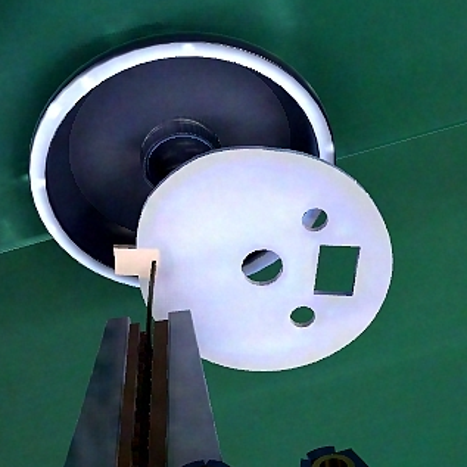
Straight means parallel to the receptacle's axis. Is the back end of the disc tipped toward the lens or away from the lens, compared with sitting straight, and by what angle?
Toward the lens, 11°

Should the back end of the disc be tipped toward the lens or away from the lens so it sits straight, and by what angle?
Away from the lens, 11°

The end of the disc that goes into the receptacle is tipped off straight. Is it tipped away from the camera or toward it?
away

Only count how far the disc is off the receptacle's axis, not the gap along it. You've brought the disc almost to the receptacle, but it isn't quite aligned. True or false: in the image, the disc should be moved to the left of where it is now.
True

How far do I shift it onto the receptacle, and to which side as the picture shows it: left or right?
11.8 mm to the left

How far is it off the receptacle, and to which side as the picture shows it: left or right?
11.8 mm to the right

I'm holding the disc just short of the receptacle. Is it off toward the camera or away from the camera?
It's off away from the camera.
